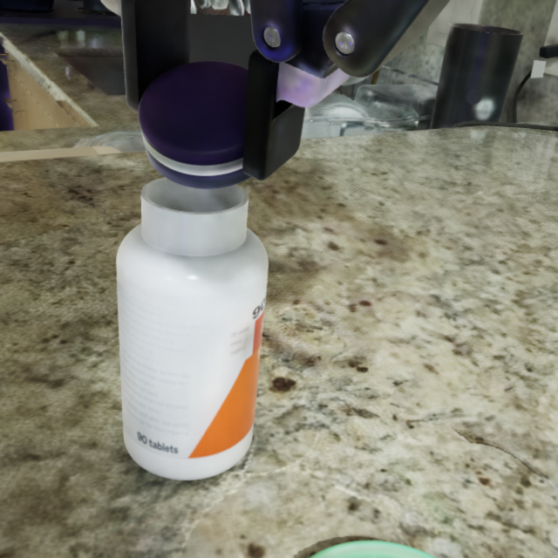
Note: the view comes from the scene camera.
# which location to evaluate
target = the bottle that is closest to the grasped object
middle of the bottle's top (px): (195, 193)
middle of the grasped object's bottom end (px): (211, 139)
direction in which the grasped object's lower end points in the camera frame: [-0.01, 0.53, 0.85]
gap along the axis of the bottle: 18 mm
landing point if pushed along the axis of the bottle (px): (209, 193)
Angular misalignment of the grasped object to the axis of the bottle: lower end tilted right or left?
right
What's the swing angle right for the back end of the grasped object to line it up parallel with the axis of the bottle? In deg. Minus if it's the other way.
7
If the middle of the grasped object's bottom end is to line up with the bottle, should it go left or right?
left
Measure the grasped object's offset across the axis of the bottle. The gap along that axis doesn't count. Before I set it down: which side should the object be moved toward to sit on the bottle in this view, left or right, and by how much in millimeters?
Left, 4 millimeters
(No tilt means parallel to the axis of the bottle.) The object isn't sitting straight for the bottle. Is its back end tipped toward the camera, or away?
Toward
